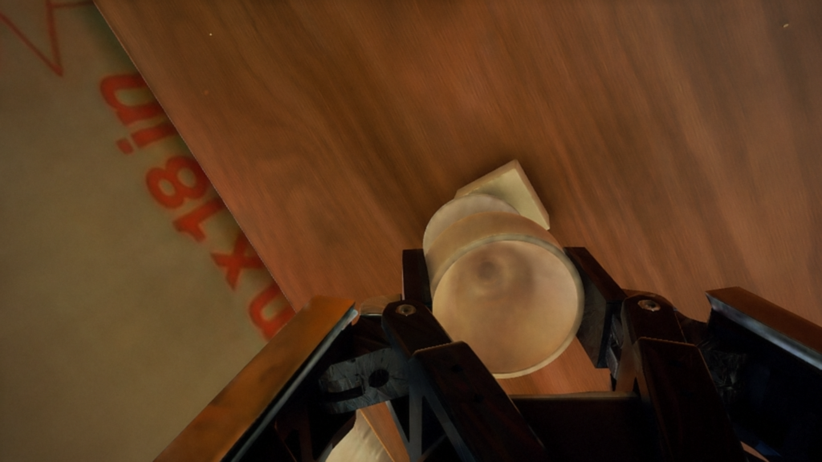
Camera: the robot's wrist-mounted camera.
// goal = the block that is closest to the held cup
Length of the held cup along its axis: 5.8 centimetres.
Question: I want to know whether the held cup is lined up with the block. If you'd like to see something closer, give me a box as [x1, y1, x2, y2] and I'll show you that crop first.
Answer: [330, 130, 580, 380]
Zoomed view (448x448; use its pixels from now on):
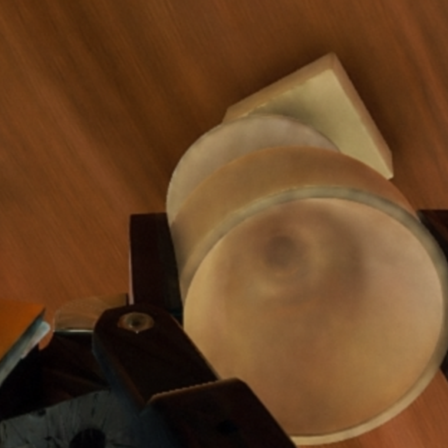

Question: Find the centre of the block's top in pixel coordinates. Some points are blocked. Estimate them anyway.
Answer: [305, 152]

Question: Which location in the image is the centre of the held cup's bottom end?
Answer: [259, 203]

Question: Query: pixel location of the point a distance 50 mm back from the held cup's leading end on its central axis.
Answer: [304, 302]

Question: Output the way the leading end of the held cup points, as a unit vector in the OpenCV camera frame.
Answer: [-0.03, -0.31, 0.95]

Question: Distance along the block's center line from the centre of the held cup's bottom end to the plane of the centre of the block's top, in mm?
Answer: 10 mm

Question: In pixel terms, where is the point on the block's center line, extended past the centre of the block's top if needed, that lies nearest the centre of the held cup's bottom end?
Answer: [303, 170]

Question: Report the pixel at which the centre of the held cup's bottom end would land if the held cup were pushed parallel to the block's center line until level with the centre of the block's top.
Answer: [263, 185]

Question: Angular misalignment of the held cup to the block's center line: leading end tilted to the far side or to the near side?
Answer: Far side

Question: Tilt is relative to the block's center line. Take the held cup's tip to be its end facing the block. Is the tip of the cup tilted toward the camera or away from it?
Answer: away

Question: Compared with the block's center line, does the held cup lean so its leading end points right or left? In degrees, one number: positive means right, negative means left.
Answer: -13

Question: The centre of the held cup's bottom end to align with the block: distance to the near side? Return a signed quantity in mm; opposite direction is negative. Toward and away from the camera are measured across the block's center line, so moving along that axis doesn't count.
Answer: +10

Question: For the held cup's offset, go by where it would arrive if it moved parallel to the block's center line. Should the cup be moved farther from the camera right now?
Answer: No

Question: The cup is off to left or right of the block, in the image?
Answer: Left
